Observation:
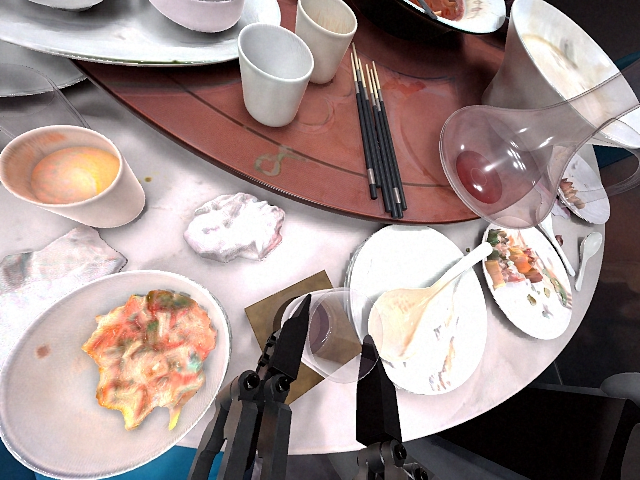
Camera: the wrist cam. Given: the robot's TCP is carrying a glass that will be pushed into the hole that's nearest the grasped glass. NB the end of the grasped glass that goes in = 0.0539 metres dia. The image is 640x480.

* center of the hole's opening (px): [302, 325]
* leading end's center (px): [307, 323]
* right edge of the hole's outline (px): [329, 324]
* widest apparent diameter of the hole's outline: 62 px
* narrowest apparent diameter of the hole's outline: 56 px
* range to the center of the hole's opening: 22.8 cm
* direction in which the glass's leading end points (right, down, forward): [-0.40, 0.25, 0.88]
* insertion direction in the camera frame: [-0.31, 0.29, 0.91]
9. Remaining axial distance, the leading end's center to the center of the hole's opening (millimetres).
Can't tell exactly from nearly end-on: probably 12 to 36 mm. A side view would help.
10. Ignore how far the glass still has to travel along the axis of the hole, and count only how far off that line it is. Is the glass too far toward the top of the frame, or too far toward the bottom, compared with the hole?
Too far toward the top
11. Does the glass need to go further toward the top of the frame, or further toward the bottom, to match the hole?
Further toward the bottom
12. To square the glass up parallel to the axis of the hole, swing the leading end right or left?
right
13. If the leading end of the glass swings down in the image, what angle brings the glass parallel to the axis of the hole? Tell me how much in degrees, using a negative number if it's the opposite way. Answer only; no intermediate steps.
+1
